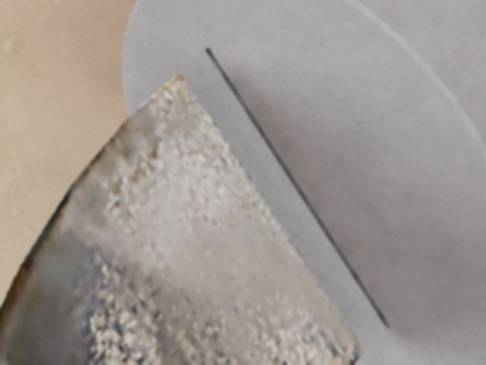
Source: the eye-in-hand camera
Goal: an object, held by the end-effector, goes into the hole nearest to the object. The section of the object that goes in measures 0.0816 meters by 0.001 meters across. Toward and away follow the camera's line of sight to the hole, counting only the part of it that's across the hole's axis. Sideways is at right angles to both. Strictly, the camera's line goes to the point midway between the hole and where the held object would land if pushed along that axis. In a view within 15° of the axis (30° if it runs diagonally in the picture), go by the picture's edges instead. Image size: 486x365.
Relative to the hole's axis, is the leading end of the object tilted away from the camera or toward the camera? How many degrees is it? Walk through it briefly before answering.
If it were straight, the object would be seen about 58° from end-on
It's seen about 43° from end-on
Its tail end leans 58 - 43 = 15° toward the camera, so its leading end points away from the camera
So: Away, 15°
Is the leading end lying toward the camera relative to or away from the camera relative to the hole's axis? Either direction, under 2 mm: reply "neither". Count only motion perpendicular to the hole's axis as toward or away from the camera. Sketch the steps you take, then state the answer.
Leading end at [272, 213], hole at [297, 188]
Gap along the axis ≈ 8.6 mm
Pushed straight in, it lands at [294, 193]
Its miss has a component of 5.7 px away from the camera
Scale that way ≈ 2.3 px/mm
Offset = 5.7 / 2.3 = 2.5 mm
So: Away
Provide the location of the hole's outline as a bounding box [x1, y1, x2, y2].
[206, 48, 389, 327]
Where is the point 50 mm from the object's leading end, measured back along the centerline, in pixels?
[152, 337]
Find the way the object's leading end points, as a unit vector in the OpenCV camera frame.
[0.42, -0.30, 0.85]
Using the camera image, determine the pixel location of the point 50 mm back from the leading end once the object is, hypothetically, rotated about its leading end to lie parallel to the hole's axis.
[116, 346]
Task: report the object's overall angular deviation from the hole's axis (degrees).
15°
